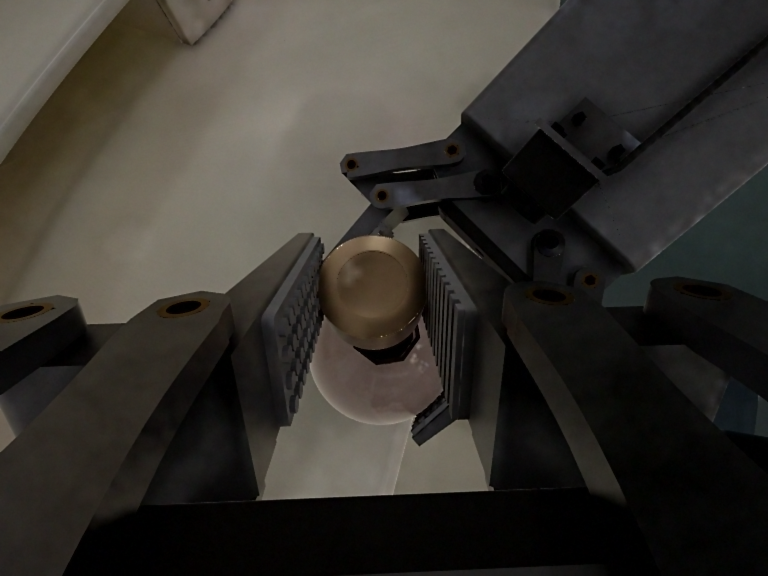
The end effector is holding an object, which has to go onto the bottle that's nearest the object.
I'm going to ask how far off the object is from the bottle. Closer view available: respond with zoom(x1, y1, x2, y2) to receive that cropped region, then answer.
zoom(280, 210, 470, 400)
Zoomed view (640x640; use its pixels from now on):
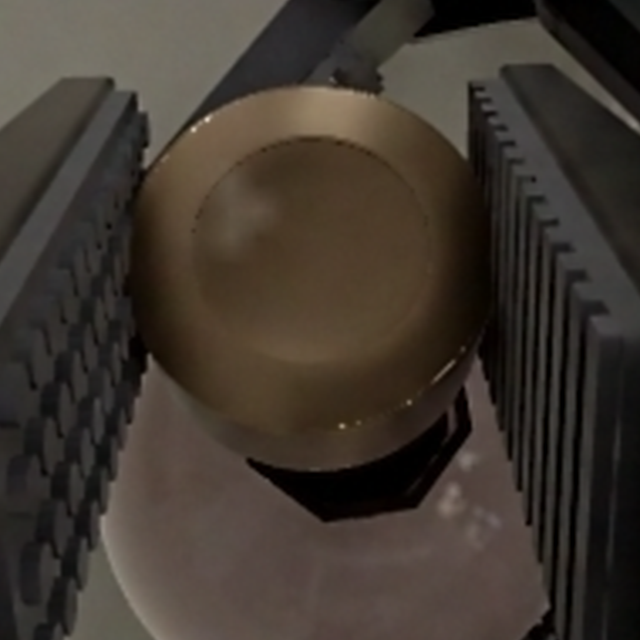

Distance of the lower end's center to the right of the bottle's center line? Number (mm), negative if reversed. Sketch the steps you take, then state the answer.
Lower end at (315,308), bottle at (354,400)
Gap along the axis ≈ 14.3 mm
Pushed straight on, it lands at (318,334)
Its miss has a component of 35.8 px left
Scale that way ≈ 10.11 px/mm
Offset = 35.8 / 10.11 = 3.5 mm
Answer: -3.5

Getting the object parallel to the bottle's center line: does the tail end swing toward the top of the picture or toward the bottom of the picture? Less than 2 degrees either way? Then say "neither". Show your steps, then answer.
Lower end at (315,308)
10 mm back along its center line: (312,267)
If it were straight, that would be at (313,285)
The difference has a component of 17.7 px toward the top of the picture
At about 12.2 px/mm, that's 17.7 / 12.2 = 1.5 mm
Its tail end leans asin(1.5 / 10) = 9° that way, so its lower end points toward the bottom of the picture
Answer: Down

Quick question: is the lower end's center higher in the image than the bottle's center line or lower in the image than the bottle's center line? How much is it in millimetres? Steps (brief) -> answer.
Lower end at (315,308), bottle at (354,400)
Gap along the axis ≈ 14.3 mm
Pushed straight on, it lands at (318,334)
Its miss has a component of 65.6 px toward the top of the picture
Scale that way ≈ 10.05 px/mm
Offset = 65.6 / 10.05 = 6.5 mm
Answer: Higher, 6.5 mm

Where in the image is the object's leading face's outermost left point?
(149,308)

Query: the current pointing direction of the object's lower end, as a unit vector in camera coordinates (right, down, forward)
[0.00, 0.36, 0.93]

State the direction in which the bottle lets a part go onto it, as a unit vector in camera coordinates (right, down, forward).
[-0.01, 0.22, 0.98]

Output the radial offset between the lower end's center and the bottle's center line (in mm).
7.4 mm

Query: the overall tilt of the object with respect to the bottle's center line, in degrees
8 degrees
